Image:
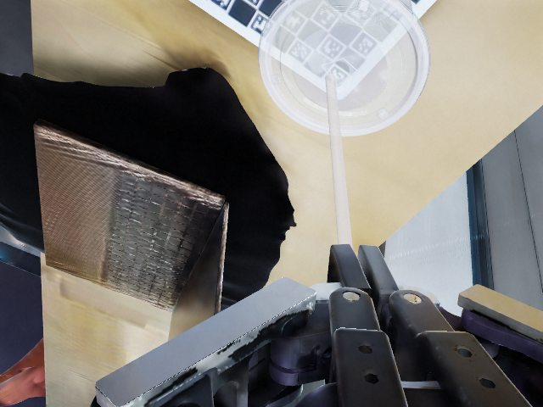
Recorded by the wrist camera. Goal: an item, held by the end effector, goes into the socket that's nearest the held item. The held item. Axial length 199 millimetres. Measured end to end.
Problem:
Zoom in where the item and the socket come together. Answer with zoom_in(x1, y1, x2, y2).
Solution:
zoom_in(270, 50, 370, 150)
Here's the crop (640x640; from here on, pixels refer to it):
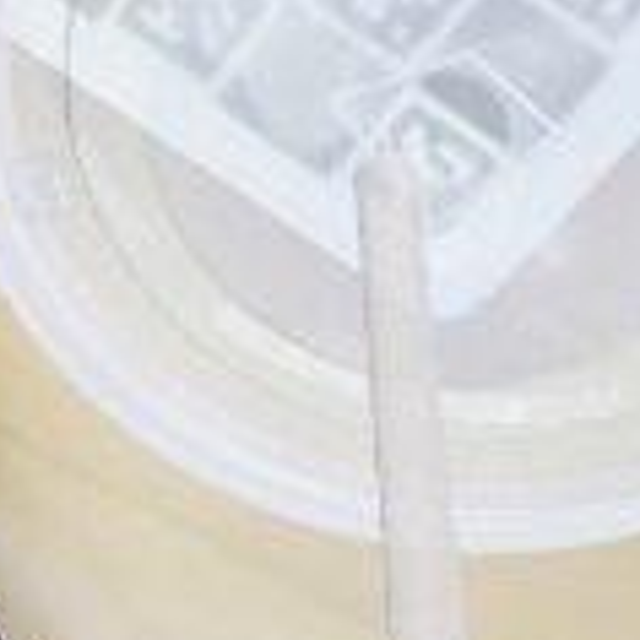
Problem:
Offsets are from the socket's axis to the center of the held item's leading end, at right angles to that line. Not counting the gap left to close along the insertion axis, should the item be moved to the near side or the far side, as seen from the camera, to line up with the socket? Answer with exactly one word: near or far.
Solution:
near
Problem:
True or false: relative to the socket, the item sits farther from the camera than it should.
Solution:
True
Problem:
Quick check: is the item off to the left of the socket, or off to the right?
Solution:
It's off to the left.
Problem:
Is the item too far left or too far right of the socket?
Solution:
left
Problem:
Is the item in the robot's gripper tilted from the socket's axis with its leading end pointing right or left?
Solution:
left
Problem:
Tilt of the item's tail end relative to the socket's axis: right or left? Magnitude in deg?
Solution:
right, 11°
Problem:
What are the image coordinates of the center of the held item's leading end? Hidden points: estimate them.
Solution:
(386, 178)
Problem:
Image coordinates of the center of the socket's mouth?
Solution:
(433, 139)
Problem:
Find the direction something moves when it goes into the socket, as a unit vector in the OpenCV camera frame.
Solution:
[0.23, -0.73, 0.64]
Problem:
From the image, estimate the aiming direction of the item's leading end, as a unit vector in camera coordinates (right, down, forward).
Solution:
[0.04, -0.75, 0.66]
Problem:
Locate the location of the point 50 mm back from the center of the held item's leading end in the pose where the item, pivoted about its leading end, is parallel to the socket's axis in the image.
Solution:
(294, 517)
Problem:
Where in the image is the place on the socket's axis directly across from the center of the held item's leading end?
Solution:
(424, 177)
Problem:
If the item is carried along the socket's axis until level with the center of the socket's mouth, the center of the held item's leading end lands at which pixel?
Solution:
(396, 140)
